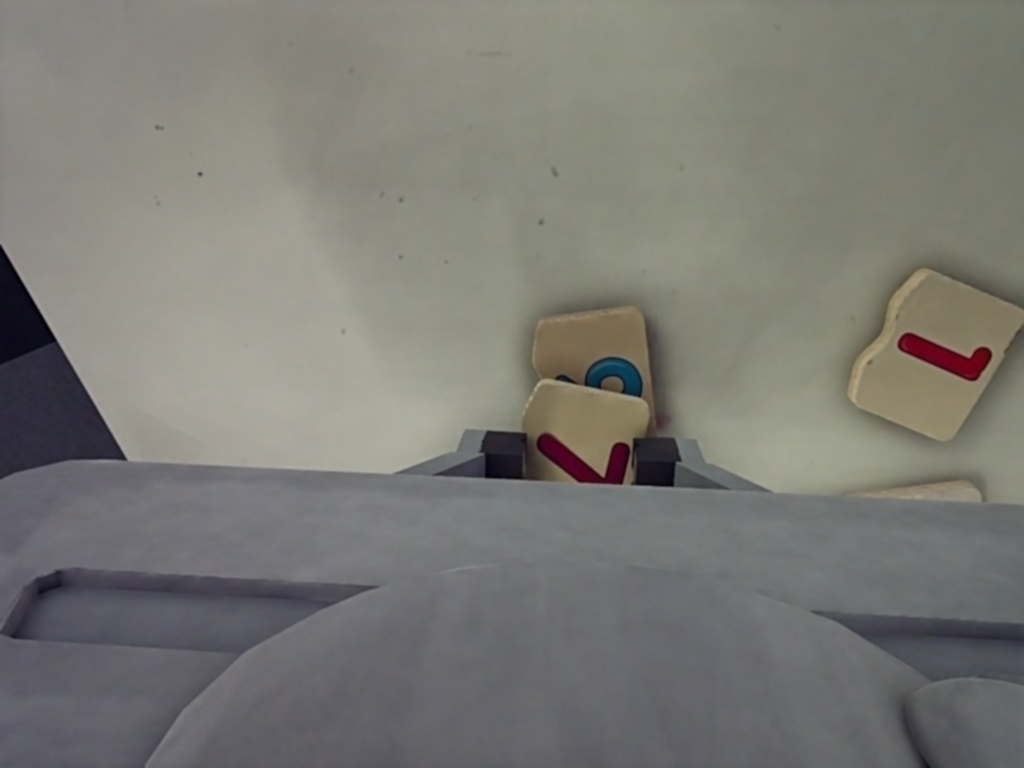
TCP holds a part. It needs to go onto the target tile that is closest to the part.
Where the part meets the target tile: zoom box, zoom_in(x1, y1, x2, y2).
zoom_in(440, 280, 800, 640)
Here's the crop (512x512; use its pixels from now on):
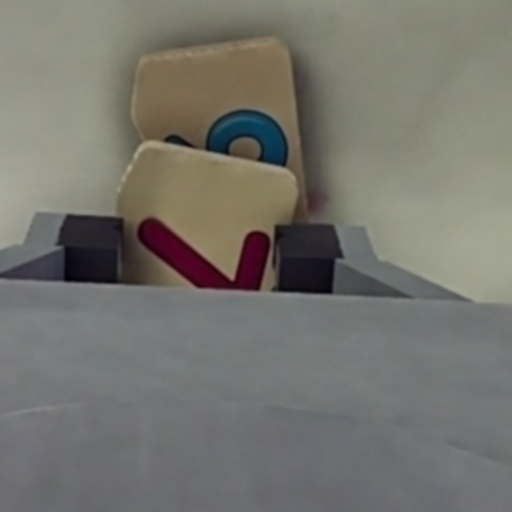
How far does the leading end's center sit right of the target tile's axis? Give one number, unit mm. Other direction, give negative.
-4.3
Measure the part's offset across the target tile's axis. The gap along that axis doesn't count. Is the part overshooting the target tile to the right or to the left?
left
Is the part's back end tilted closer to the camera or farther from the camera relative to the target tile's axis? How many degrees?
Closer, 6.4 deg
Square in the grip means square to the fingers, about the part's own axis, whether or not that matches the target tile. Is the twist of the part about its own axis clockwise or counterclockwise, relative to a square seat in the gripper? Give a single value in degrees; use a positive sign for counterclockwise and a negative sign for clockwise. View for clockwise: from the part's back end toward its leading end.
-9.7
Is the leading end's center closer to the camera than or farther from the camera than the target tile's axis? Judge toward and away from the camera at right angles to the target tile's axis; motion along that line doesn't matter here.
Farther
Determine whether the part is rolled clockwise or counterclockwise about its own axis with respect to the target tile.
Clockwise
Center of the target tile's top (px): (219, 151)
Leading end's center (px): (191, 255)
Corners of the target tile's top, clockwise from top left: (123, 62), (289, 40), (312, 236), (154, 254)
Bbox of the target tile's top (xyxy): [123, 40, 312, 254]
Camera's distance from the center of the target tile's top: 20.4 cm
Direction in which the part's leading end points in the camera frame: [0.08, -0.20, 0.98]
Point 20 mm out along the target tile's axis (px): (219, 190)
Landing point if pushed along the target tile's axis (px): (193, 221)
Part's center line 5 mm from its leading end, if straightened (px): (190, 267)
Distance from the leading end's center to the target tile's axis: 14.1 mm
